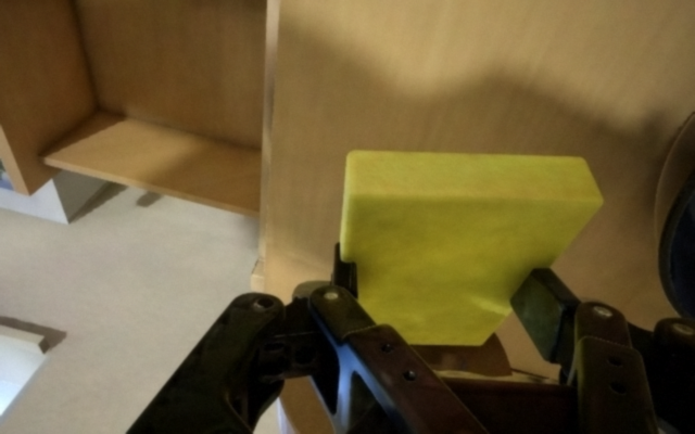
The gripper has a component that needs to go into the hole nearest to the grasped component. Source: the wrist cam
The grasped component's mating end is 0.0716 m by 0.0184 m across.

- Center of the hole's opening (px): [394, 358]
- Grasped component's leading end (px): [407, 327]
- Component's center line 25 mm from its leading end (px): [416, 306]
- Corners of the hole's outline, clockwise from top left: [328, 328], [466, 356], [467, 392], [319, 360]
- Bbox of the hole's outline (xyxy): [319, 328, 467, 392]
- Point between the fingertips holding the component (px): [432, 263]
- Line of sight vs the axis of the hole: 32 deg
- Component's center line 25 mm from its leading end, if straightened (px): [416, 295]
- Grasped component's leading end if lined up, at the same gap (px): [399, 339]
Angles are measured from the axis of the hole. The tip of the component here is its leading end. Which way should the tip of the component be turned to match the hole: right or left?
Right
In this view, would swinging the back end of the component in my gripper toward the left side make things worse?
No
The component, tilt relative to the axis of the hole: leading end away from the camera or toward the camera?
Away
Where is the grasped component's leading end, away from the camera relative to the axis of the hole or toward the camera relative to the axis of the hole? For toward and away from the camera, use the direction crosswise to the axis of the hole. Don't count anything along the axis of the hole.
Away
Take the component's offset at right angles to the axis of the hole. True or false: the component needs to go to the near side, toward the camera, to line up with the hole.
True
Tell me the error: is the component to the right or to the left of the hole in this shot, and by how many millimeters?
To the right, 2.4 millimeters
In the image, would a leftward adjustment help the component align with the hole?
Yes
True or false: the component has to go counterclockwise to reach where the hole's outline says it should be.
False.
